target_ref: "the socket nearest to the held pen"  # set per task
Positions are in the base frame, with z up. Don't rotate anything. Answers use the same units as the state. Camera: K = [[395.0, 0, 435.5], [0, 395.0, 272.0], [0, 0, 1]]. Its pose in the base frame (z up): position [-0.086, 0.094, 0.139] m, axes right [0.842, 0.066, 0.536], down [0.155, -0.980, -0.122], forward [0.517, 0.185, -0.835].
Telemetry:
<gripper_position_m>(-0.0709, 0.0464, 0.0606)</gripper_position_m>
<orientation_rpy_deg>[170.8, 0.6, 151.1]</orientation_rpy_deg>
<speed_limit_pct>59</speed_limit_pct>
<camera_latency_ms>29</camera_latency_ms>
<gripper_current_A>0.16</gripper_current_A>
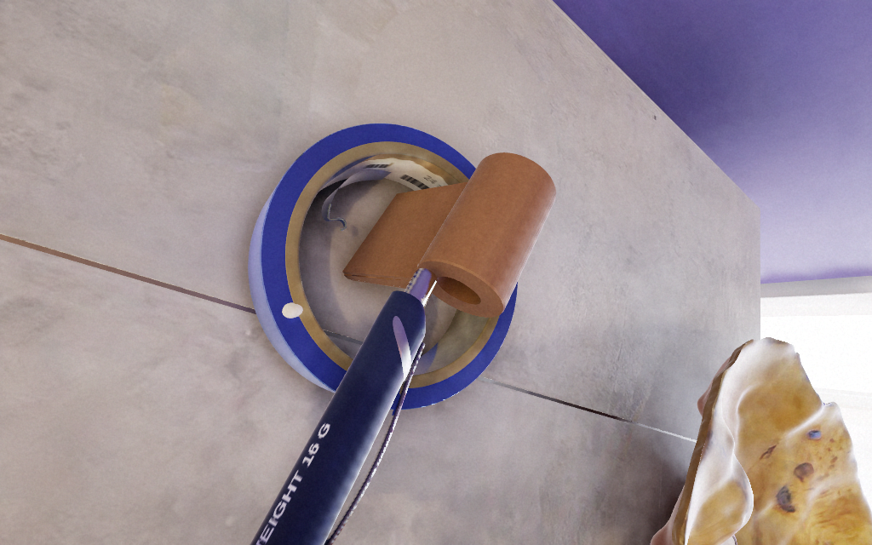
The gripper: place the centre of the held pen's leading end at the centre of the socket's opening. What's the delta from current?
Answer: (0.0102, -0.0032, -0.0004)
